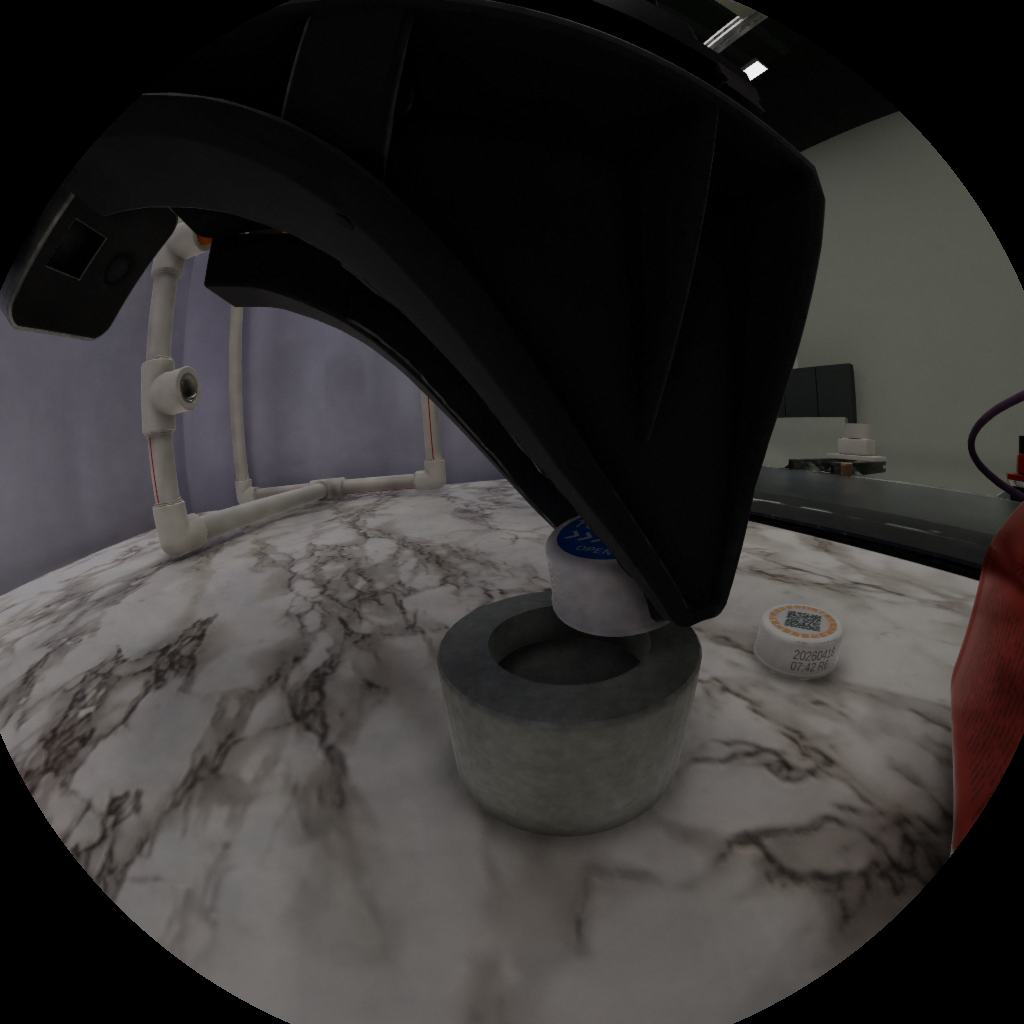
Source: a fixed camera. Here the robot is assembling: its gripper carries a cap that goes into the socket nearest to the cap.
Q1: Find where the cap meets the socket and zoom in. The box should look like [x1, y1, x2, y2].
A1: [370, 460, 720, 810]
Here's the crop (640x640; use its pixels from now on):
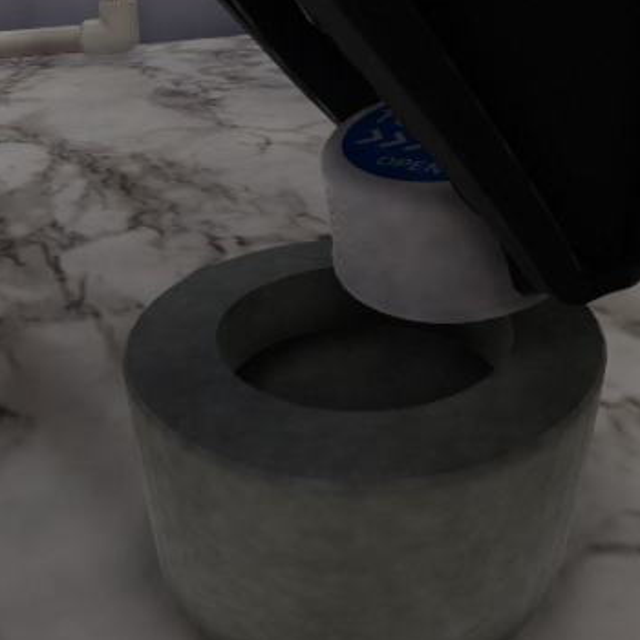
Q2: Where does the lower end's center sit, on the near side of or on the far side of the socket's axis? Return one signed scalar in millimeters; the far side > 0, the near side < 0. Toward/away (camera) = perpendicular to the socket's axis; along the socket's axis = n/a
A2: 11
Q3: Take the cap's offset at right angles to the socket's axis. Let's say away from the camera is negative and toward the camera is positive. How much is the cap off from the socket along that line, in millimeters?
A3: -11 mm
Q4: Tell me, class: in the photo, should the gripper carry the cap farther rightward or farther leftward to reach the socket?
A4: It should carry it farther leftward.
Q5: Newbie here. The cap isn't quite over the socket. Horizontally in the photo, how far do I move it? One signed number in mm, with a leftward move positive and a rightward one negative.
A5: +11 mm
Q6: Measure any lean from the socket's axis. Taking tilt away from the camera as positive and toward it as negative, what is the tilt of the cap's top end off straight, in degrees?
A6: -10.3°
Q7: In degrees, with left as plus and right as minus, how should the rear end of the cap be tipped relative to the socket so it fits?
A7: -6.6°
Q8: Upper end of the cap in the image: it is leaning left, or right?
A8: left
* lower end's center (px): (461, 242)
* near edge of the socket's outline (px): (349, 411)
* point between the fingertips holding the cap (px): (425, 221)
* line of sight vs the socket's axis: 60.8 deg
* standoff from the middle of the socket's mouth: 5 mm
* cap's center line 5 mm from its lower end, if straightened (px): (462, 202)
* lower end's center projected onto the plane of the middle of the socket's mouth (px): (459, 280)
